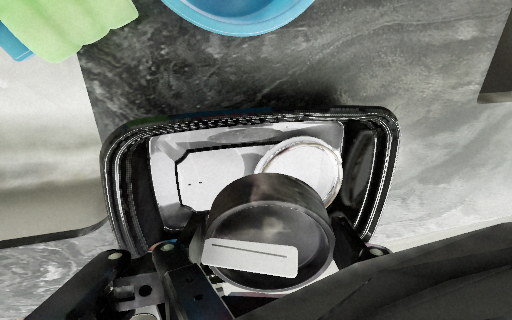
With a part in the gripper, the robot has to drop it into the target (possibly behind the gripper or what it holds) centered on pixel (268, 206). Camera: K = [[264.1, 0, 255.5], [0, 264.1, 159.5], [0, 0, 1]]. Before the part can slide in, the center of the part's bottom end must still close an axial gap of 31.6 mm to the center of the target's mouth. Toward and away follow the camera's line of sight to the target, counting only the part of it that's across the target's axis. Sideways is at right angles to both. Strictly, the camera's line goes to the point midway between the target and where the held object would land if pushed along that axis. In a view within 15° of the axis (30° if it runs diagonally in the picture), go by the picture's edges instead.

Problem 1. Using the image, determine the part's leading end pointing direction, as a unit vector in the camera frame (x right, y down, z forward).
[0.02, -0.50, 0.87]
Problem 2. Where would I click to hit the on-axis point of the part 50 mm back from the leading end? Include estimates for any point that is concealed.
(269, 292)
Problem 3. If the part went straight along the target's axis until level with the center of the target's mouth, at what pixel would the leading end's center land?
(255, 194)
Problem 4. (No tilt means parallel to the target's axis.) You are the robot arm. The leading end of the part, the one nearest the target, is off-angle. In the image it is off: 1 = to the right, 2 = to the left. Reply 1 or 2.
1
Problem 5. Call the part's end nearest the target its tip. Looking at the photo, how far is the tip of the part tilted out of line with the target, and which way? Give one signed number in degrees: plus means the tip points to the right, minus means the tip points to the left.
15.7°
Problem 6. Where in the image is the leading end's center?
(267, 220)
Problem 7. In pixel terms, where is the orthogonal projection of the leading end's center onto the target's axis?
(282, 234)
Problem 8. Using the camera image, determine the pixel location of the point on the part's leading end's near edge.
(246, 174)
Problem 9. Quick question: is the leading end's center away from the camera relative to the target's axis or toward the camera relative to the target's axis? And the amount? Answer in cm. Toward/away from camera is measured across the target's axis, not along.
Toward, 1.7 cm
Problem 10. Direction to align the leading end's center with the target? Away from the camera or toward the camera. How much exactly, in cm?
Away, 1.7 cm
